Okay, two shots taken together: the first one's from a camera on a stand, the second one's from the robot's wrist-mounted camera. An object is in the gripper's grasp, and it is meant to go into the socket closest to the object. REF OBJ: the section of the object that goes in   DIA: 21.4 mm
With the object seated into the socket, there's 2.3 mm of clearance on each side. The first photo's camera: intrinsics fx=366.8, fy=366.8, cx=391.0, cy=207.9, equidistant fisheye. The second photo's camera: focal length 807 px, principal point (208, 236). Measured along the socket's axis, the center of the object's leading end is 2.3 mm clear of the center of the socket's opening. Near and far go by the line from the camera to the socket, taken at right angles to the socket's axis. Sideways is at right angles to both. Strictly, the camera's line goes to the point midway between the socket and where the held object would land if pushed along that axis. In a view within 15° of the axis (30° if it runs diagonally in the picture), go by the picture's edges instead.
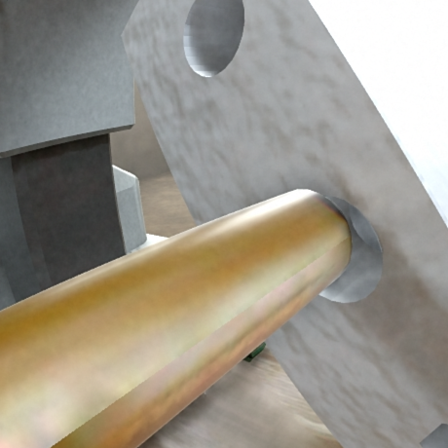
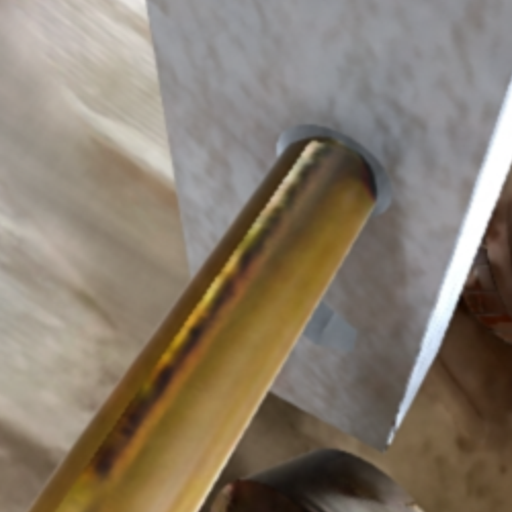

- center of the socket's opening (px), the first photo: (330, 251)
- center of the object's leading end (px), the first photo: (317, 232)
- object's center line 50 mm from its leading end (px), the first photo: (107, 354)
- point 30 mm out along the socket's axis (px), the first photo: (233, 314)
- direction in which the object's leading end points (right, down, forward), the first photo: [0.40, -0.27, 0.88]
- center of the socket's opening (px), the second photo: (332, 173)
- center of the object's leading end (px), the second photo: (335, 168)
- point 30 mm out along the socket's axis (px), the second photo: (258, 283)
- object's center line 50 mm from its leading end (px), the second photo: (198, 370)
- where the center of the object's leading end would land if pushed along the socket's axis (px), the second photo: (341, 160)
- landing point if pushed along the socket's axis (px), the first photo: (323, 229)
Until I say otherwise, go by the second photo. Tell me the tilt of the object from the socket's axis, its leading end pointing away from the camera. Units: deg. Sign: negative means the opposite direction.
0
